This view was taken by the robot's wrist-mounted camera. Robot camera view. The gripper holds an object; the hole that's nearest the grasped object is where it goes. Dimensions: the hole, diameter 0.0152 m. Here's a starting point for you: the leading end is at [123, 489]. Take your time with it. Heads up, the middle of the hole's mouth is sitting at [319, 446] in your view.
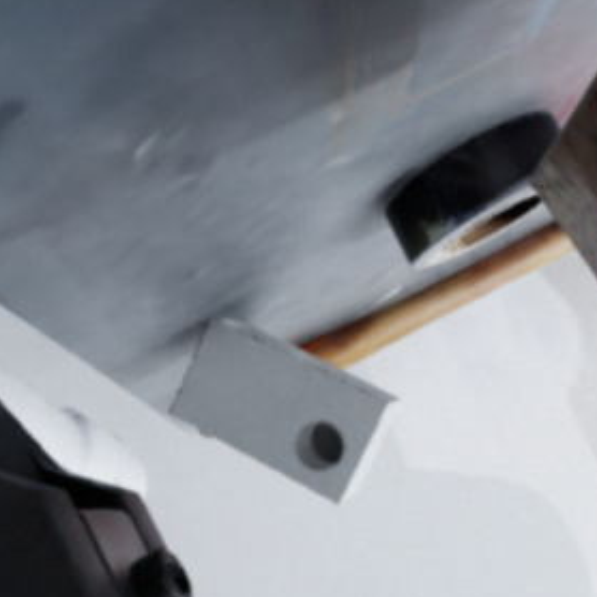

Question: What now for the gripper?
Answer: Tilt the object's rear end 8 degrees right and 22 degrees down in the image, pivoting on its leading end. Move the object 5.0 mm down in the image. Then slide it straight in.
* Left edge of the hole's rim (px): [294, 445]
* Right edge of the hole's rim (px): [343, 447]

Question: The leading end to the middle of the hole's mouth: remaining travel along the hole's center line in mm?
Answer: Can't tell exactly from nearly end-on: roughly 137 to 165 mm. A side view would settle it.
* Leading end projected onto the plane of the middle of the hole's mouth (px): [318, 429]
